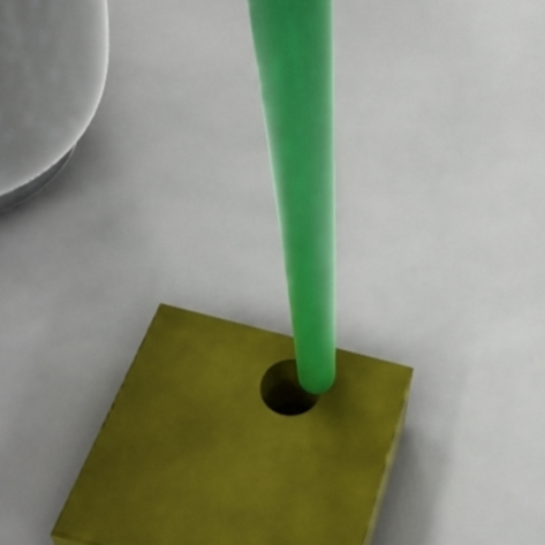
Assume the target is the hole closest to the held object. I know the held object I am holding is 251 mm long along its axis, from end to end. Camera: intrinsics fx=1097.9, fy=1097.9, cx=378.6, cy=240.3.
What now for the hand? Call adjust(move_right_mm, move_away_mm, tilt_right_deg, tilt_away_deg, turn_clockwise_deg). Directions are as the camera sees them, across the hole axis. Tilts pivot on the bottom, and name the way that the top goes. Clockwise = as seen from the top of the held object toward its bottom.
adjust(-5.1, -1.0, 2, 17, 0)
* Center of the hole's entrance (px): (291, 386)
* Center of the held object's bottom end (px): (316, 374)
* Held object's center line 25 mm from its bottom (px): (314, 341)
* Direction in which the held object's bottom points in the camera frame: [-0.04, 0.35, 0.94]
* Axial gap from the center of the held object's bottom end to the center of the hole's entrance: 3.2 mm
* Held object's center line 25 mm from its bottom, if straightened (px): (318, 304)
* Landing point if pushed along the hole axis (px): (316, 382)
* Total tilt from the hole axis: 17°
